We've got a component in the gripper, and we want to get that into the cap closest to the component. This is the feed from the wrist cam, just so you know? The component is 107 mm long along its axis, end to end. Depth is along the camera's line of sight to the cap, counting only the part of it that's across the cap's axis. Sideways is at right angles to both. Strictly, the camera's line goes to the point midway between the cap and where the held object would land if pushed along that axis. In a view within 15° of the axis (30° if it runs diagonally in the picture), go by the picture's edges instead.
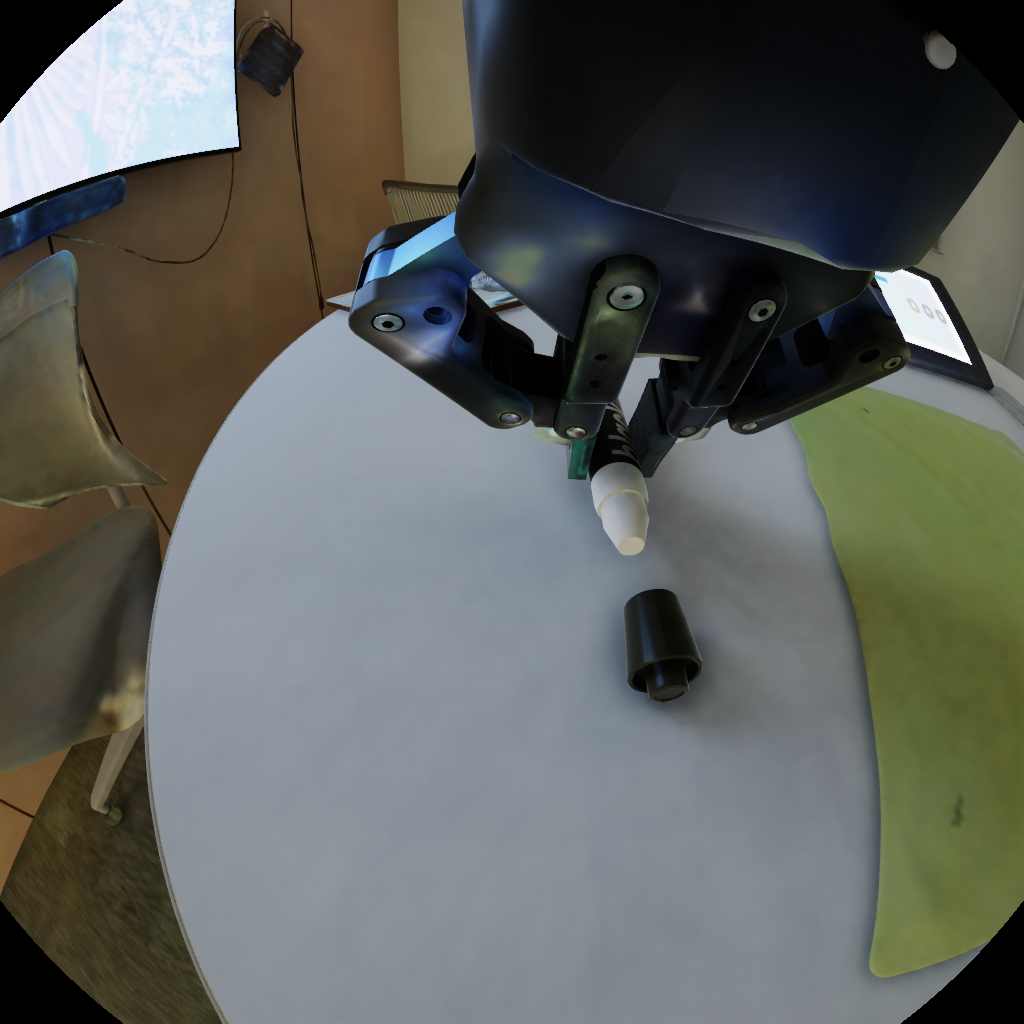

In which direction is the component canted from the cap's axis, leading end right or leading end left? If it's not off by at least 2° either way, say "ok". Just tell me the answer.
ok

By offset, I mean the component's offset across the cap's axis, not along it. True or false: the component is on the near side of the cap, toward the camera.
True

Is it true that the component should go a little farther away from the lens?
Yes

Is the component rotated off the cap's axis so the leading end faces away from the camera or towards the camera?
Away

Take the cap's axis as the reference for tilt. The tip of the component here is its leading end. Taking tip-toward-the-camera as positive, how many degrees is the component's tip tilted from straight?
-2 degrees

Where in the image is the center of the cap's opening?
(651, 606)

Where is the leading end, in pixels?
(631, 546)

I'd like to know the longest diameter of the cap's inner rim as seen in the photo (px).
51 px

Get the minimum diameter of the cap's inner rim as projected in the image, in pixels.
29 px

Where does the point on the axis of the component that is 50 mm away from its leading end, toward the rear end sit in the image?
(608, 446)

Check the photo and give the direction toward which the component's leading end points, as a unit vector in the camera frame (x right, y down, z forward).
[-0.03, 0.69, -0.73]

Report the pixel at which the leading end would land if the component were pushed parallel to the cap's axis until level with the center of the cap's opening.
(640, 588)
